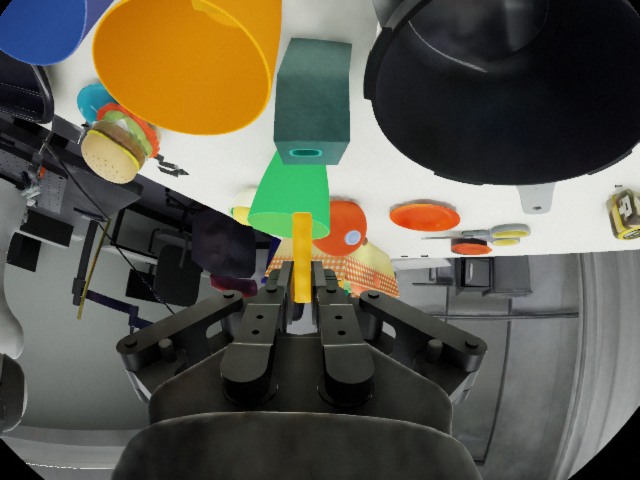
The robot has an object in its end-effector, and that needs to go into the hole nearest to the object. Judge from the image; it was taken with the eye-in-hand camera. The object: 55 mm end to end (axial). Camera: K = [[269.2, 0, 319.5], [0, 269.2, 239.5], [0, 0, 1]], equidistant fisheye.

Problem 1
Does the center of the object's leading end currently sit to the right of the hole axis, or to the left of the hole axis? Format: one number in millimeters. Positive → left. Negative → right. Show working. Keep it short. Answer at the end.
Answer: Leading end at [302, 212], hole at [305, 153]
Gap along the axis ≈ 34.3 mm
Pushed straight in, it lands at [302, 154]
Its miss has a component of 2.8 px left
Scale that way ≈ 1.73 px/mm
Offset = 2.8 / 1.73 = 1.6 mm
Final answer: 1.6

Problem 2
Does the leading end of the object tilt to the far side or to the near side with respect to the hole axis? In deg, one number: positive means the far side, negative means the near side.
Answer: -8
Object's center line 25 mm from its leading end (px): [302, 254]
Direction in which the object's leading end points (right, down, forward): [0.01, -0.98, -0.20]
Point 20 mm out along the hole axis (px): [305, 187]
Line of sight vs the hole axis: 75 deg
